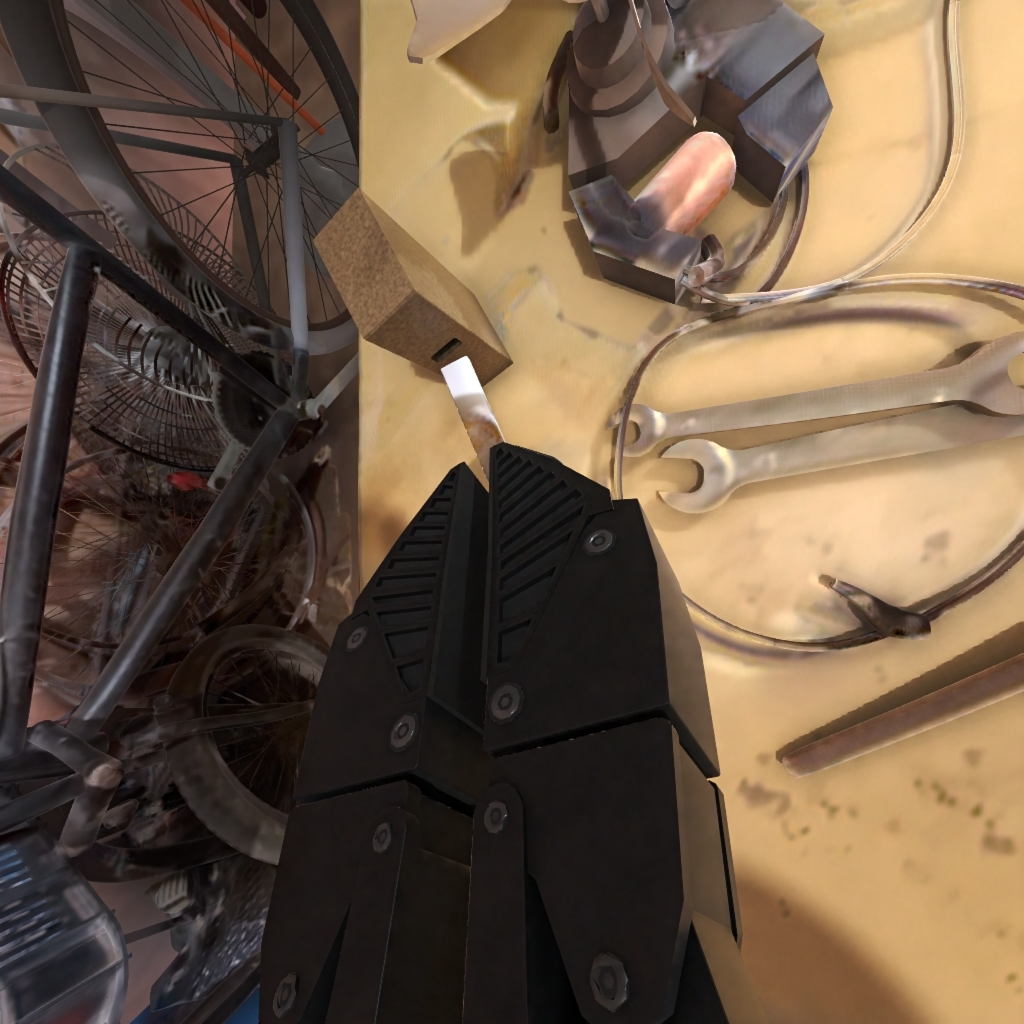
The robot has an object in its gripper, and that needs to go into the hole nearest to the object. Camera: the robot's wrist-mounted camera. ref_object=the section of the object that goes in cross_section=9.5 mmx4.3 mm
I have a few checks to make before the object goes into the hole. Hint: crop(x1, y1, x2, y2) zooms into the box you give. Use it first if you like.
crop(380, 300, 560, 480)
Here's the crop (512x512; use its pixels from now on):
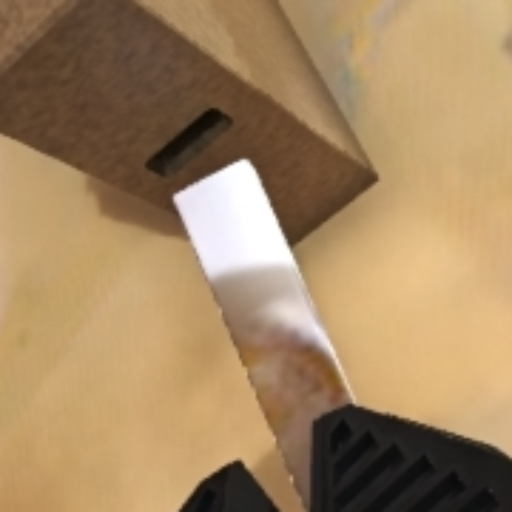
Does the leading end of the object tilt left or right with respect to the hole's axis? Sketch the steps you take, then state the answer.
Leading end at [214, 184]
20 mm back along its center line: [283, 343]
If it were straight, that would be at [297, 336]
The difference has a component of 16.0 px left
At about 9.22 px/mm, that's 16.0 / 9.22 = 1.7 mm
Its rear end leans asin(1.7 / 20) = 5° that way, so its leading end points right
Answer: Right
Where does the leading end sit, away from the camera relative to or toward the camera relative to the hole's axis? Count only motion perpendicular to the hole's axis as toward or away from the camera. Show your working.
Leading end at [214, 184], hole at [189, 143]
Gap along the axis ≈ 7.2 mm
Pushed straight in, it lands at [185, 132]
Its miss has a component of 12.0 px toward the camera
Scale that way ≈ 4.98 px/mm
Offset = 12.0 / 4.98 = 2.4 mm
Answer: Toward
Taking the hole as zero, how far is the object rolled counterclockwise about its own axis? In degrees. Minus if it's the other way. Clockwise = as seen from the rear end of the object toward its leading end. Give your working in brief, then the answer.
Across its leading end, its midline runs from [177, 204] to [251, 165]
Matched to the hole, that would run from [181, 207] to [247, 161]
So it's rolled about 13° clockwise
Answer: -13
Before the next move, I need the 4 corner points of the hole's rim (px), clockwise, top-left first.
[141, 166], [212, 105], [237, 121], [168, 179]
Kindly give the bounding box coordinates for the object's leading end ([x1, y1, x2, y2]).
[170, 156, 257, 211]
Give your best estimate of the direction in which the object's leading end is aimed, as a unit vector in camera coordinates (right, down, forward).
[-0.39, -0.91, 0.13]
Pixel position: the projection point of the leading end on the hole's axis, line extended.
[217, 195]
